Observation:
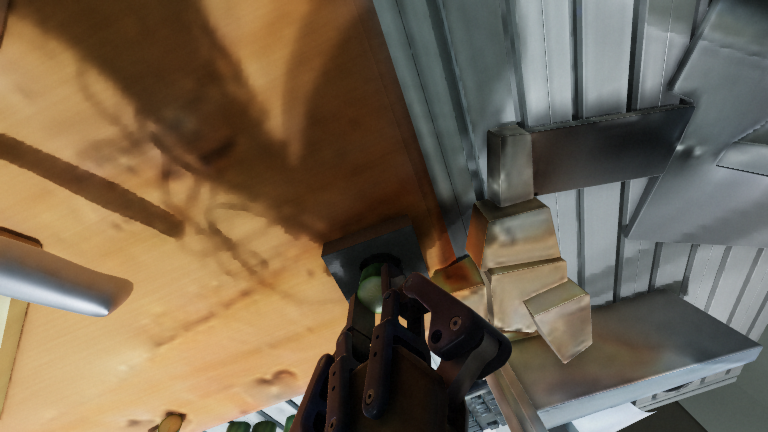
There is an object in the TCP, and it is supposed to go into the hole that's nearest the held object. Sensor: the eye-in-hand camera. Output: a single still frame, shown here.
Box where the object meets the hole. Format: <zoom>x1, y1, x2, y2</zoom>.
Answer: <zoom>330, 210, 430, 310</zoom>
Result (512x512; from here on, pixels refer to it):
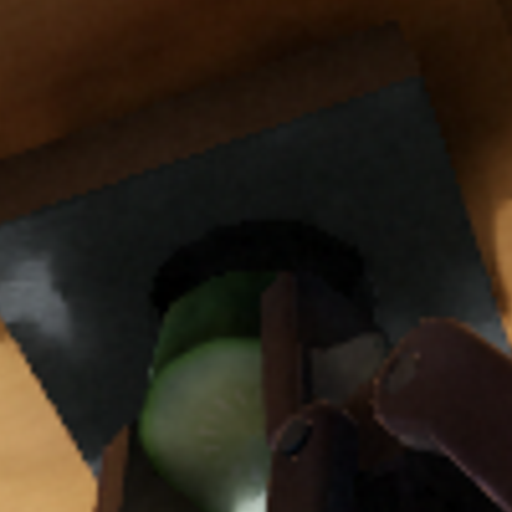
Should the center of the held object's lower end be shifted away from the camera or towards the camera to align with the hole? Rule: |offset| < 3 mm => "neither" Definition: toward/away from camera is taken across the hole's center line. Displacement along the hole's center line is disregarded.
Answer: towards
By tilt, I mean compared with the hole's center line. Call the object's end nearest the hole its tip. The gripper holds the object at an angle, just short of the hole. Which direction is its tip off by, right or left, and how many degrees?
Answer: Right, 8 degrees
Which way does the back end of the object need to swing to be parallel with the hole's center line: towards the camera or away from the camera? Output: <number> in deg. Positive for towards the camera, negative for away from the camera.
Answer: -11
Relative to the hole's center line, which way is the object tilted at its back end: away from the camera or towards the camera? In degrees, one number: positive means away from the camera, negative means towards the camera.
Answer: -11
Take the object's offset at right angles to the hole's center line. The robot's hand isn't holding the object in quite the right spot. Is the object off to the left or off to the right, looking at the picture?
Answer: It's off to the left.
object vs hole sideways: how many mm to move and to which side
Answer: 1.6 mm, right
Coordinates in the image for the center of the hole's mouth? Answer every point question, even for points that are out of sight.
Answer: (261, 313)
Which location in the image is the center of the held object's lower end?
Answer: (259, 363)
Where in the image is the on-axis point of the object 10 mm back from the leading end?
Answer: (255, 398)
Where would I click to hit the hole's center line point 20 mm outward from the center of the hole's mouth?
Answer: (274, 395)
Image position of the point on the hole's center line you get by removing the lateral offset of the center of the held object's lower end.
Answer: (265, 339)
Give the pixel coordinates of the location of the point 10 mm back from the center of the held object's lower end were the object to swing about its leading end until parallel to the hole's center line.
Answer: (265, 406)
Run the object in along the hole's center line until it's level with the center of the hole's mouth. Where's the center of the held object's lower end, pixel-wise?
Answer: (255, 337)
